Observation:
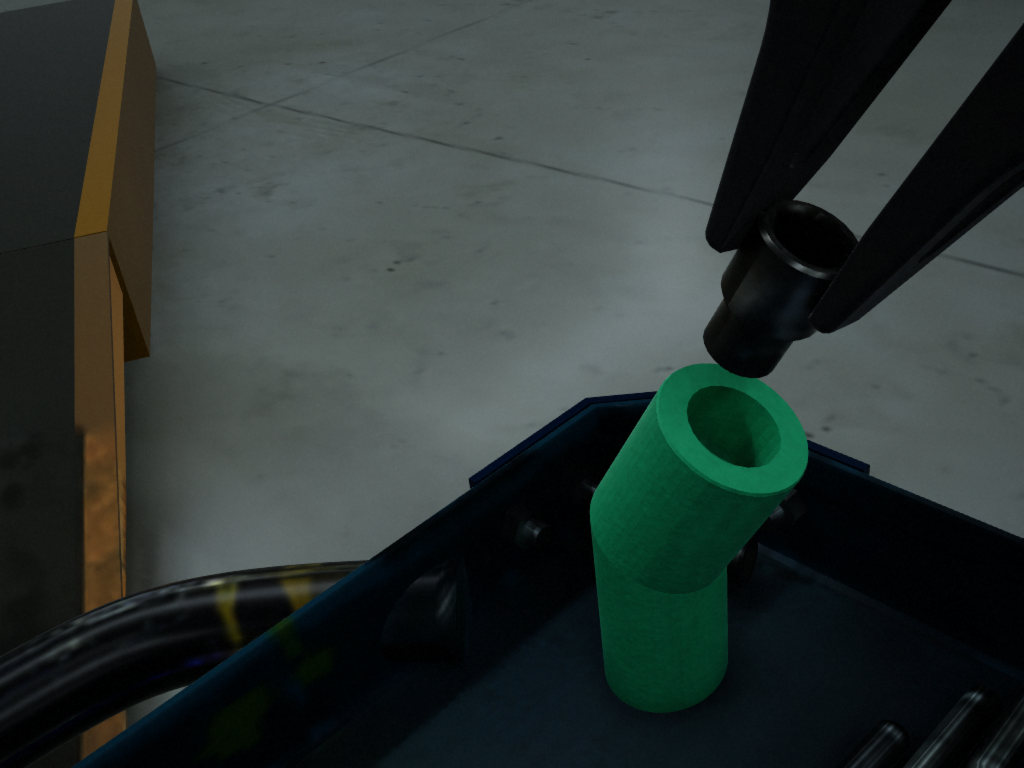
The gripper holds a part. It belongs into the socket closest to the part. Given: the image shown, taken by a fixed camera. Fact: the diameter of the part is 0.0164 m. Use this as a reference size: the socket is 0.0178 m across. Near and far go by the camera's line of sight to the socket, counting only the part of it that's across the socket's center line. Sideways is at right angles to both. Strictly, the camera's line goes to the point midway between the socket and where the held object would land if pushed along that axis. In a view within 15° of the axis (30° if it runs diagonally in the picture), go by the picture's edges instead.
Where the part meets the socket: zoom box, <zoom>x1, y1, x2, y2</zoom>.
<zoom>550, 150, 900, 500</zoom>
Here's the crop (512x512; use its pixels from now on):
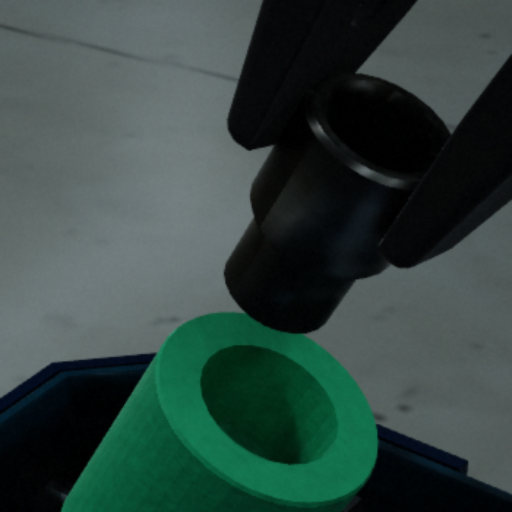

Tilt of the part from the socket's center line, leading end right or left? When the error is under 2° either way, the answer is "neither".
neither

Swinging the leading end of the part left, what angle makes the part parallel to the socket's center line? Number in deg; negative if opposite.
1

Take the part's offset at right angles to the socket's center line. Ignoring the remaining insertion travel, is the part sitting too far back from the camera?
No.

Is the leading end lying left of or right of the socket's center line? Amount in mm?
6.6 mm left

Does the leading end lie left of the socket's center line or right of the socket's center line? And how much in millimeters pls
6.6 mm left
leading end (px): [275, 293]
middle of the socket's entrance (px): [269, 403]
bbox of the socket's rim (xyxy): [200, 345, 338, 464]
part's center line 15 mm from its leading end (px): [337, 197]
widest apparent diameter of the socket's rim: 153 px
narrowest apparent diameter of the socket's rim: 101 px
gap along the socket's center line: 19.6 mm
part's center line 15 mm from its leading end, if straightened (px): [340, 197]
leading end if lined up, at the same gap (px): [347, 296]
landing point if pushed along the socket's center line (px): [201, 401]
